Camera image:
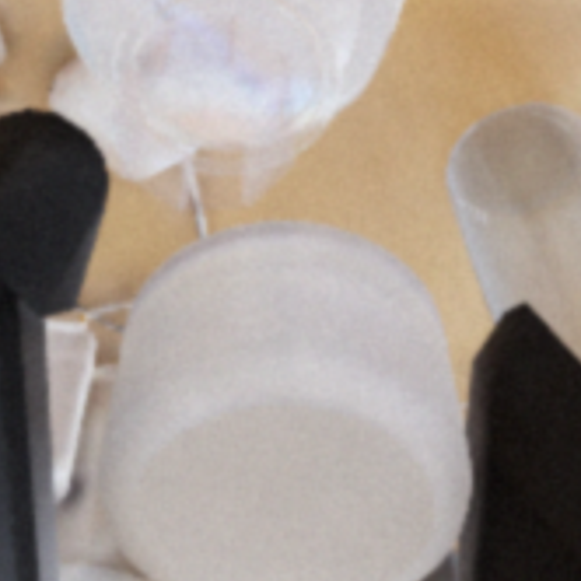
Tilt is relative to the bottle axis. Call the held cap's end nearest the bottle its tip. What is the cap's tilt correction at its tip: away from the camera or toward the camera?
The tip needs 5° toward the camera.
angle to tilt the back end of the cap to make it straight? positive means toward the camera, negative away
-5°
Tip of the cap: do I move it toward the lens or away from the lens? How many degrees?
Toward the lens, 5°
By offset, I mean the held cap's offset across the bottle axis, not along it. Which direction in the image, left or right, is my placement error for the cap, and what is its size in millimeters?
Right, 9.7 mm
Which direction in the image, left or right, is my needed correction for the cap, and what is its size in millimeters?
Left, 9.7 mm
